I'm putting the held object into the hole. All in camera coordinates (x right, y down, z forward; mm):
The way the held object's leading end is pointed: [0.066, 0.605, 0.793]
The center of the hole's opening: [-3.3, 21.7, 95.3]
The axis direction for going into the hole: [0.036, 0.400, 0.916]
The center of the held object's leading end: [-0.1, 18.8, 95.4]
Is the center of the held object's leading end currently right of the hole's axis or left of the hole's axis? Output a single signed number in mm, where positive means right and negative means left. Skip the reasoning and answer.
3

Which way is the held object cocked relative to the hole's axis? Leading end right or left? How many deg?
Right, 1.8°

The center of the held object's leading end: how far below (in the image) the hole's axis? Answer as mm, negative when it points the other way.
-3

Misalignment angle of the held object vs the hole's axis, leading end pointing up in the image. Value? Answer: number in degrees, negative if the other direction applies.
-13.8
